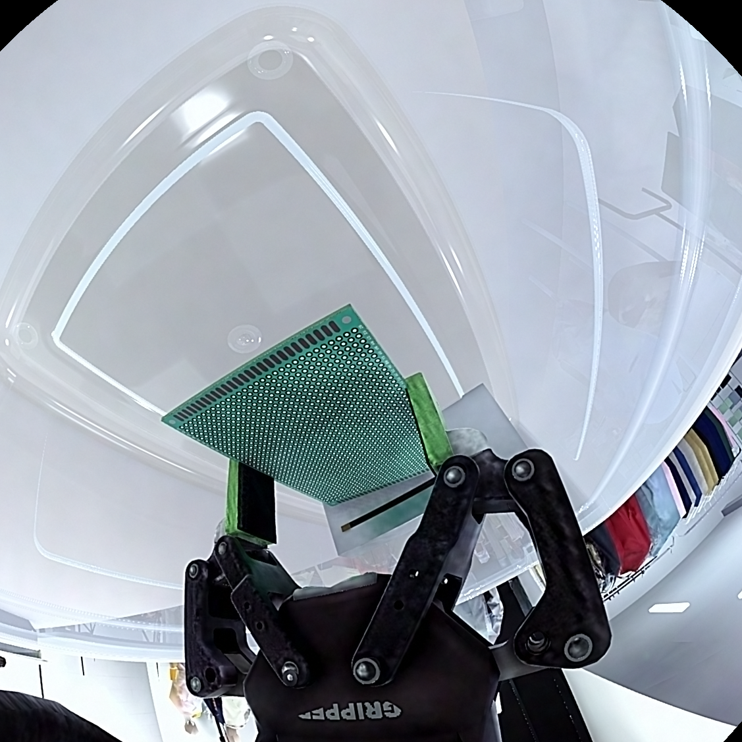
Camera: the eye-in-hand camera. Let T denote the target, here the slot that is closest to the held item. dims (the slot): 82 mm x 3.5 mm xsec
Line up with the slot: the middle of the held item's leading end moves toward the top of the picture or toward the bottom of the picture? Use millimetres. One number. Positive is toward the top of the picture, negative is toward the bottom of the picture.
-5

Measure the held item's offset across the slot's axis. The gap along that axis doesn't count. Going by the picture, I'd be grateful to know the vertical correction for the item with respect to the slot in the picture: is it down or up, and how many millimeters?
Down, 5 mm

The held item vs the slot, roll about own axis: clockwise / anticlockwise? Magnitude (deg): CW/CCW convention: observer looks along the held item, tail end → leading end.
9° clockwise

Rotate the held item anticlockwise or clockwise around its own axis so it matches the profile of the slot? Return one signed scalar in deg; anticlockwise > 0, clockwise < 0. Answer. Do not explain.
+9

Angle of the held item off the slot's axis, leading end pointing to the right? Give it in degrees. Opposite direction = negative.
-1
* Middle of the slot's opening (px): [408, 495]
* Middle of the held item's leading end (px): [391, 484]
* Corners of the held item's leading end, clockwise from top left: [331, 504], [457, 457], [458, 459], [332, 506]
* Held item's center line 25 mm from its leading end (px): [372, 471]
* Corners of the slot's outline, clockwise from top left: [349, 522], [469, 457], [471, 462], [350, 527]
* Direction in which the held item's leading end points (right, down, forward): [0.46, 0.47, 0.75]
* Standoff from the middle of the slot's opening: 10 mm
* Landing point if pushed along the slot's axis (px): [398, 488]
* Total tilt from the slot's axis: 1°
